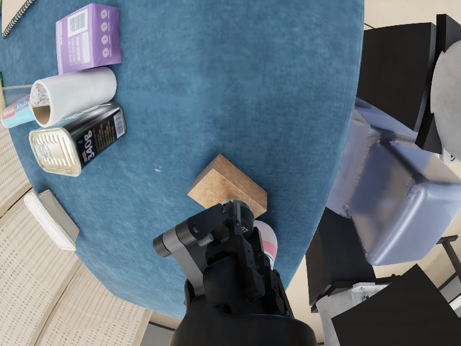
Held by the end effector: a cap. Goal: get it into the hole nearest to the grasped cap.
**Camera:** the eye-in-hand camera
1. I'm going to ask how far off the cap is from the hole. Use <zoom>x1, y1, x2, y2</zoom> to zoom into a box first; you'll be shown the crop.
<zoom>190, 140, 290, 240</zoom>
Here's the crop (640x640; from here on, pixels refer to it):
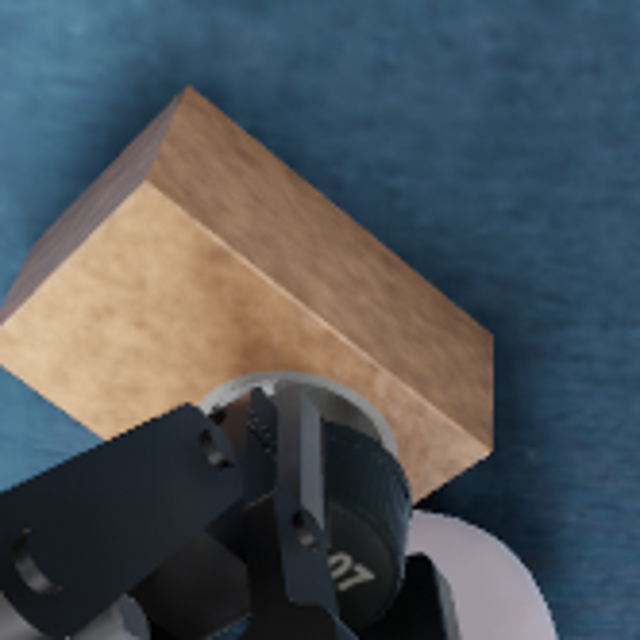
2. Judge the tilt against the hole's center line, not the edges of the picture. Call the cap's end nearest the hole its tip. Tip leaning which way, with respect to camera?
Away from the camera.
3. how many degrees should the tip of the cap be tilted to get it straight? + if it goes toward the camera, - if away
+9°
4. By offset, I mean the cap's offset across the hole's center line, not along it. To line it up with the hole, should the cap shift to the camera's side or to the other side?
the other side
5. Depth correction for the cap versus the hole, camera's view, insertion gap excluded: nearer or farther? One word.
farther
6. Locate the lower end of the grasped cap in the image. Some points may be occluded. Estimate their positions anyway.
[316, 498]
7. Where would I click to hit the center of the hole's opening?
[291, 451]
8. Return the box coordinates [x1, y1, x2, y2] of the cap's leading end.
[221, 418, 412, 571]
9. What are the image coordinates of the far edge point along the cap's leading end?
[301, 569]
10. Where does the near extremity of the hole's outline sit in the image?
[303, 382]
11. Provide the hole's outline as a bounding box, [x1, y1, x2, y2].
[200, 380, 384, 515]
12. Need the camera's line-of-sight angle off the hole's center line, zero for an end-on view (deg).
44
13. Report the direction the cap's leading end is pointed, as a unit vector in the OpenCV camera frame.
[0.15, -0.41, 0.90]
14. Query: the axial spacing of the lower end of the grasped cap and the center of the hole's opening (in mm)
20.2
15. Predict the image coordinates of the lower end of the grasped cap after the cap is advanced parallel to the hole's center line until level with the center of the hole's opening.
[330, 416]
